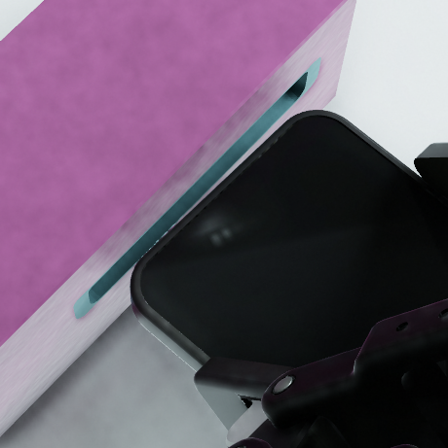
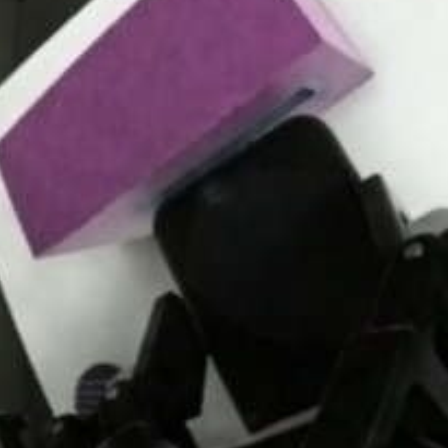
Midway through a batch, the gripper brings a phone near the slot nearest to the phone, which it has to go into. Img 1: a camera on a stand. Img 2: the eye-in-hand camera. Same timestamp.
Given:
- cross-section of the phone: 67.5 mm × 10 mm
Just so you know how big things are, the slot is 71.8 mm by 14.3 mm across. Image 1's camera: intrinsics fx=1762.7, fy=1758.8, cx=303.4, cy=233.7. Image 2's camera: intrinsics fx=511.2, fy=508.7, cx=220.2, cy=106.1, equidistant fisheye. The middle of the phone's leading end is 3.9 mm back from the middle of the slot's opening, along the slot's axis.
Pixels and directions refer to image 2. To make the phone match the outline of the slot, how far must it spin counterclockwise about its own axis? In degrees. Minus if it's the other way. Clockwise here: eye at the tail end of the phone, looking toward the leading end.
7

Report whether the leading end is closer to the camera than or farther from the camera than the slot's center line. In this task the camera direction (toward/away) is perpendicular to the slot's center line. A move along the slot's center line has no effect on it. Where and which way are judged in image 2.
Closer

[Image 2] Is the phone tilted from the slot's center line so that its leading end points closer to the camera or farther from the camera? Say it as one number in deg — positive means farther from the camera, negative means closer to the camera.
6

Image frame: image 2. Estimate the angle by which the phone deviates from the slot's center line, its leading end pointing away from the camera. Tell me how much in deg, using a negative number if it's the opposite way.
6

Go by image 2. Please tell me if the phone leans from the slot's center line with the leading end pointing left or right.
Right
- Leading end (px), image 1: [215, 194]
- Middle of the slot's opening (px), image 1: [200, 187]
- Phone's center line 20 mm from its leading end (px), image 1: [281, 248]
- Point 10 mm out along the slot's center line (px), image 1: [232, 216]
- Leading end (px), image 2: [228, 162]
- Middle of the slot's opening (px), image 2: [223, 153]
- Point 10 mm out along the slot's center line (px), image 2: [238, 179]
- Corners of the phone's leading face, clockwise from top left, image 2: [153, 205], [298, 109], [307, 116], [168, 207]
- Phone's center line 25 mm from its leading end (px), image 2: [263, 230]
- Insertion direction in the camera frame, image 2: [-0.48, -0.81, 0.33]
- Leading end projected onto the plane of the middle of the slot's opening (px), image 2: [222, 152]
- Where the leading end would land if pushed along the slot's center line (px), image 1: [202, 183]
